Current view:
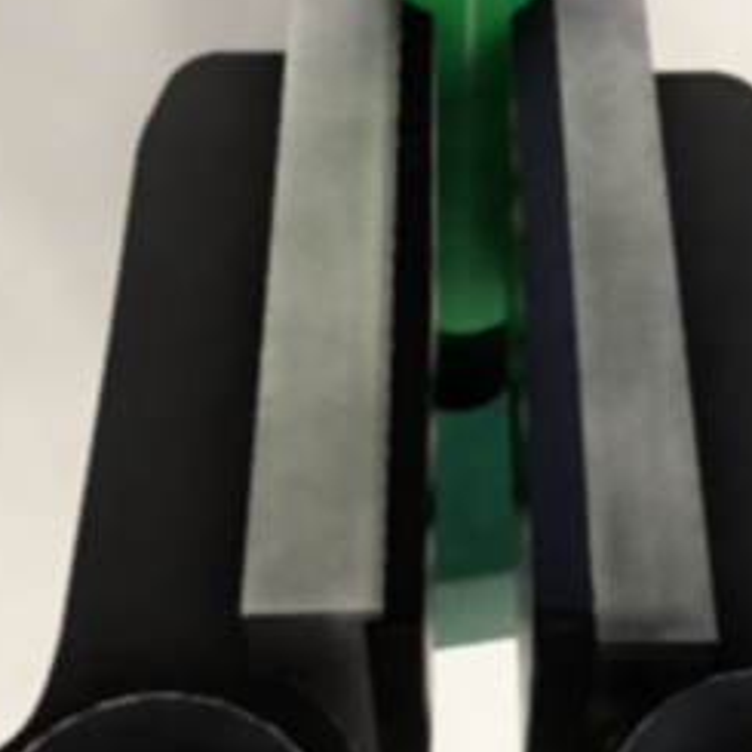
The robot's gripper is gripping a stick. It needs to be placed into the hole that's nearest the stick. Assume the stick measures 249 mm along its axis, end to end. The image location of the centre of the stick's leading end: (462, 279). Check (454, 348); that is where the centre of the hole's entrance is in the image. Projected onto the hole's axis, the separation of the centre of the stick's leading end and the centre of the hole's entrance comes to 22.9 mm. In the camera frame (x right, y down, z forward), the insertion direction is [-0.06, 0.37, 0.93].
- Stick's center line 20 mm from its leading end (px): (469, 54)
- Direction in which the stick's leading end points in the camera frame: [-0.06, 0.61, 0.79]
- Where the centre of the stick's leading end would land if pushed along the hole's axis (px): (458, 380)
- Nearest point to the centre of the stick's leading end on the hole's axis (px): (456, 241)

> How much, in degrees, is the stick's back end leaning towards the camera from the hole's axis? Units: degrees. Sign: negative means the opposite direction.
-16

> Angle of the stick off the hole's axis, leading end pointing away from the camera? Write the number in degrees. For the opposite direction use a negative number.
-16

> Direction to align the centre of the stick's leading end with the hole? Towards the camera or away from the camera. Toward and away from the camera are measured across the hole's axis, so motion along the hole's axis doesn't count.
Away

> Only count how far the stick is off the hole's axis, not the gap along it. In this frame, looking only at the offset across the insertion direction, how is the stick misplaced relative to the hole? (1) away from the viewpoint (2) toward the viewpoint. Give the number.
2
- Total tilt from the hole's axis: 16 degrees
